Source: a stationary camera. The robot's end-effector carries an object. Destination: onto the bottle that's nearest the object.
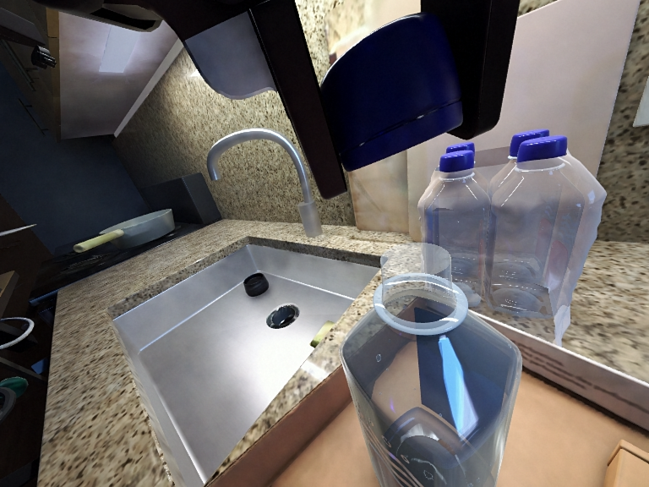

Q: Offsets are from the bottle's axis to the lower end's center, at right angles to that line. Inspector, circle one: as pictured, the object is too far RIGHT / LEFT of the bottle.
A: Left

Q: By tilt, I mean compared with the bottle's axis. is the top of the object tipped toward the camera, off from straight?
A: no

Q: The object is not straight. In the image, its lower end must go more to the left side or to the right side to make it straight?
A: left

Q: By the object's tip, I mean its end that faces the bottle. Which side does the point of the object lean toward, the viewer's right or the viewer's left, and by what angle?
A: The viewer's right, 11.1°

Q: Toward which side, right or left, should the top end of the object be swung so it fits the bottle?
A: right

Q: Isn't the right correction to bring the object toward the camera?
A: No

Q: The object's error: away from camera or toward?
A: Toward the camera.
